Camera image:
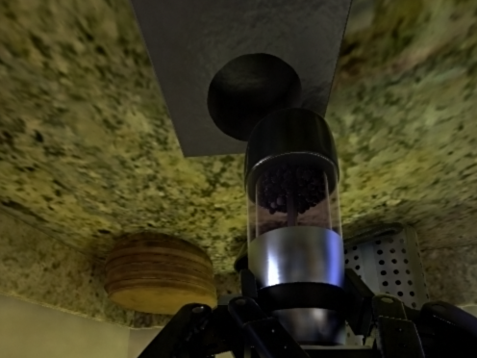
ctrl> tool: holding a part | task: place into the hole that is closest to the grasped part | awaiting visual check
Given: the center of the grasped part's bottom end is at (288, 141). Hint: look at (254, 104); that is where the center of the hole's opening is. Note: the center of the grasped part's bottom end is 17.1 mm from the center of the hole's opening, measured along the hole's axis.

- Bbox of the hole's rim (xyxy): [207, 53, 302, 141]
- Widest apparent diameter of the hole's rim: 97 px
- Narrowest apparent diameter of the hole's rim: 88 px
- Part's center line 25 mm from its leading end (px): (289, 172)
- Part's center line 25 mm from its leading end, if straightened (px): (290, 172)
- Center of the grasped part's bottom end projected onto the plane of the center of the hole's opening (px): (286, 122)

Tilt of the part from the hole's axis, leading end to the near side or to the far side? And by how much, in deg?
0 degrees

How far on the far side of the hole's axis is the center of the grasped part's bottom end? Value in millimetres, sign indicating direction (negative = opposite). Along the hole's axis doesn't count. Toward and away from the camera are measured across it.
+17.2

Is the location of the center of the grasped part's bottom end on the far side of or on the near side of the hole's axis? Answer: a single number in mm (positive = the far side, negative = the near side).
+17.2

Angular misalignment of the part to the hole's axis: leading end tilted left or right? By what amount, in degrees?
Right, 1 degree
